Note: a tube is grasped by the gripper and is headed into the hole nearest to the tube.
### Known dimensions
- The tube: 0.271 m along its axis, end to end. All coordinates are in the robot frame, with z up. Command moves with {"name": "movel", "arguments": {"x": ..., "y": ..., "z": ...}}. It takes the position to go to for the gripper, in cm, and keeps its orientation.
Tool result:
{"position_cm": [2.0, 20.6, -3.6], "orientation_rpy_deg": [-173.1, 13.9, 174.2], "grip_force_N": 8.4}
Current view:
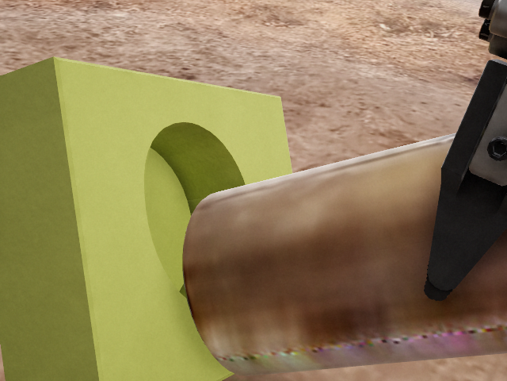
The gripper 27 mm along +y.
{"name": "movel", "arguments": {"x": 2.0, "y": 23.3, "z": -3.6}}
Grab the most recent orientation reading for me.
[-173.1, 13.9, 174.2]
